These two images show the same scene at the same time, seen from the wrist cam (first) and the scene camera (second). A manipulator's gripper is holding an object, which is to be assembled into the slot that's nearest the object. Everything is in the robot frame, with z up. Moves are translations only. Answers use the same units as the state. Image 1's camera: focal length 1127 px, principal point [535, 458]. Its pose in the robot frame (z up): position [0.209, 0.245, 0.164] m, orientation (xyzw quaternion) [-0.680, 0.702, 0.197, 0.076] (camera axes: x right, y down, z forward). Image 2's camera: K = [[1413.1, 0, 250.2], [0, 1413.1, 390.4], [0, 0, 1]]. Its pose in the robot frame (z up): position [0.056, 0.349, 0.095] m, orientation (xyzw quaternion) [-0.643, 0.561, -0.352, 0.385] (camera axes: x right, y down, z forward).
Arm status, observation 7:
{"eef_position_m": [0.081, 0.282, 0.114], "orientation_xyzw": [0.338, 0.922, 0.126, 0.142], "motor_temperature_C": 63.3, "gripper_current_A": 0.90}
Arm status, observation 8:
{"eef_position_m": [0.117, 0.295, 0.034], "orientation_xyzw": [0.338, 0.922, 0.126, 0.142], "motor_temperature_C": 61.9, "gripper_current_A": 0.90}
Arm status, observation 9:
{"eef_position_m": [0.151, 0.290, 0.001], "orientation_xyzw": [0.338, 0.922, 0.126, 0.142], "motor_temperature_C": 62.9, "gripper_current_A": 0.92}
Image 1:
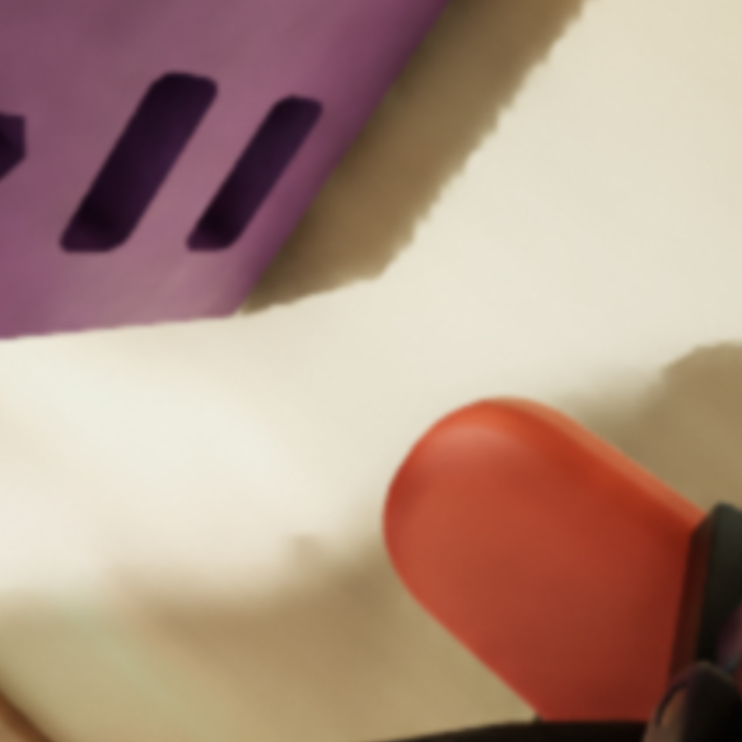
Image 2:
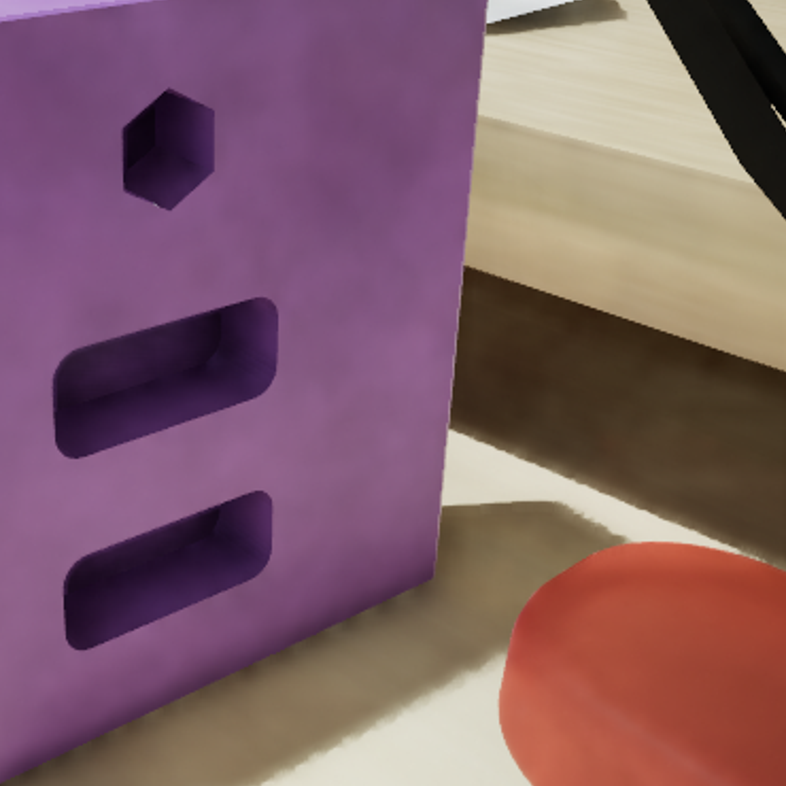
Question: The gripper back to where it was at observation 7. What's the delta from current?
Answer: [-0.070, -0.008, 0.113]

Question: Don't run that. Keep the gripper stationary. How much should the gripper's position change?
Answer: [0.000, 0.000, 0.000]

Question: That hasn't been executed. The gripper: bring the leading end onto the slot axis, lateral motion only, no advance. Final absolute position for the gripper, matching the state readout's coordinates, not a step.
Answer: [0.151, 0.290, 0.001]
